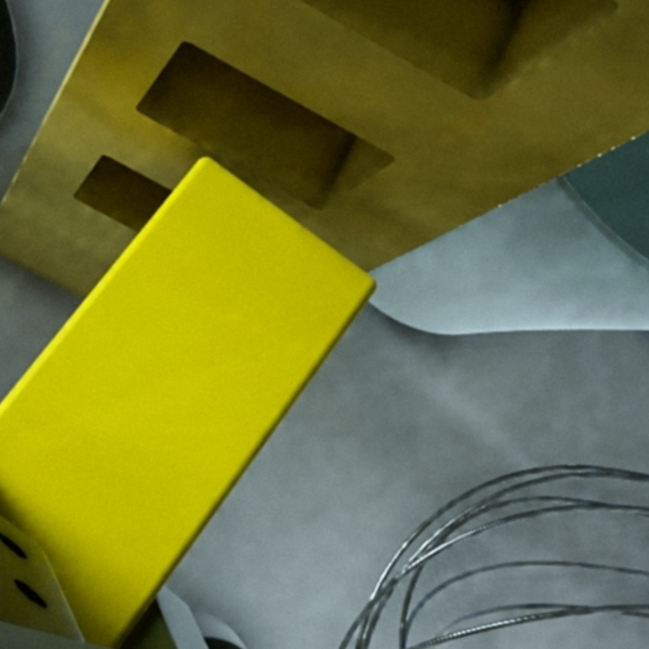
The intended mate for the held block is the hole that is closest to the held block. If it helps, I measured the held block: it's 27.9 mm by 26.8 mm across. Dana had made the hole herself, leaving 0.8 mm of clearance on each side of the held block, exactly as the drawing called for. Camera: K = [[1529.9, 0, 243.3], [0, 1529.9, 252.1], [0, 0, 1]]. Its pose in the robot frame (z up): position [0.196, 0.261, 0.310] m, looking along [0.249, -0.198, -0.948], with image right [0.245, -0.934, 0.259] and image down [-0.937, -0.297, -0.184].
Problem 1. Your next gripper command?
Swing the held block's back end 11° to the right and 6° further from the camera, pivoting on its leading end. Roll it 8° clockwise, as seen from its back end. Shift the held block 8 mm to the left and 13 mm nearer to the camera. Then push it straight in.
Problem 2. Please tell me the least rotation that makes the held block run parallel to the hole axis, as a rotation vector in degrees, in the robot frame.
[-1, -4, 12]
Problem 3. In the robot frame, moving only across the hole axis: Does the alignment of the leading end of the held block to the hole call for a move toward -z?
No
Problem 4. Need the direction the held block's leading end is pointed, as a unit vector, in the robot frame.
[0.92, -0.39, -0.08]
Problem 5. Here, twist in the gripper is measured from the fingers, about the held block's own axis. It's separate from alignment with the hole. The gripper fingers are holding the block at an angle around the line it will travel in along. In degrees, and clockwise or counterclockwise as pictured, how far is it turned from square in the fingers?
14 degrees, counterclockwise
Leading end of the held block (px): (270, 253)
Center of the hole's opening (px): (257, 132)
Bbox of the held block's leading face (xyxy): [172, 150, 382, 344]
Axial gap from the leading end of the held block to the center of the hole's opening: 9 mm
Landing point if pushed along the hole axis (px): (300, 191)
